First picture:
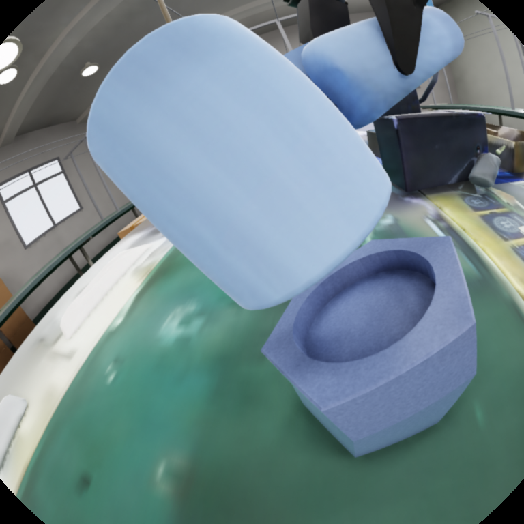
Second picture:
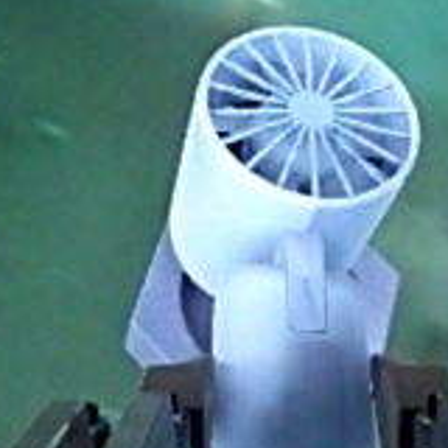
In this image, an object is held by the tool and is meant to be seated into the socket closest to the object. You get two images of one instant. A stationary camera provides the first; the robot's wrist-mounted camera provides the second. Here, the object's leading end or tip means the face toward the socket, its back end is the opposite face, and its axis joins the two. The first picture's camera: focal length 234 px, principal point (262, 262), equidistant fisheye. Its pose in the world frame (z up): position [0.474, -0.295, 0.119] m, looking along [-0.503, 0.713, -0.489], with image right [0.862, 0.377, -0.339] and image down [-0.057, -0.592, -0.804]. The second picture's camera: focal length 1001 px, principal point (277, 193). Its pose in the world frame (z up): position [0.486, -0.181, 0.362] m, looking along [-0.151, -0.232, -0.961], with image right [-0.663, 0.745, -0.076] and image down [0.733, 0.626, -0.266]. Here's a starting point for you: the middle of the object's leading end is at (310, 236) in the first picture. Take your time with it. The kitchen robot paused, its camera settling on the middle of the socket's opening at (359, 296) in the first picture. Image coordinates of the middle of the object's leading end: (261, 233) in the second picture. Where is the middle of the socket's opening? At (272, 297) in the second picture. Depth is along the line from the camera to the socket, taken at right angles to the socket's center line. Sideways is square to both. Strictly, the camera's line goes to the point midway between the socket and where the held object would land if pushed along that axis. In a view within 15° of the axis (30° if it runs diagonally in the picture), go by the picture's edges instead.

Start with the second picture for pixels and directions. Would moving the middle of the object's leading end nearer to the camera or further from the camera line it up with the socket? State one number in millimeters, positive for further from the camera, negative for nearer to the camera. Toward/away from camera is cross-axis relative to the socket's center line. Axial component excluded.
-2.0
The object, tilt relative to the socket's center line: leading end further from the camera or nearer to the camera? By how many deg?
8° nearer
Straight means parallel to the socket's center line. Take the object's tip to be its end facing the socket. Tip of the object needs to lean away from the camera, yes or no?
Yes
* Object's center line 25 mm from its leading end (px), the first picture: (246, 167)
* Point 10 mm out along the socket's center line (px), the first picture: (347, 275)
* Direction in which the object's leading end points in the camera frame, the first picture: [0.68, 0.70, 0.21]
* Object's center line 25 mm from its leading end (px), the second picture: (282, 182)
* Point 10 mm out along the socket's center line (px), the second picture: (278, 285)
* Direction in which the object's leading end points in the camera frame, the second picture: [-0.23, 0.56, 0.80]
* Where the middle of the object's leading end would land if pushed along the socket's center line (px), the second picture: (242, 274)
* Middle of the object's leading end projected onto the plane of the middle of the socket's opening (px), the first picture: (358, 318)
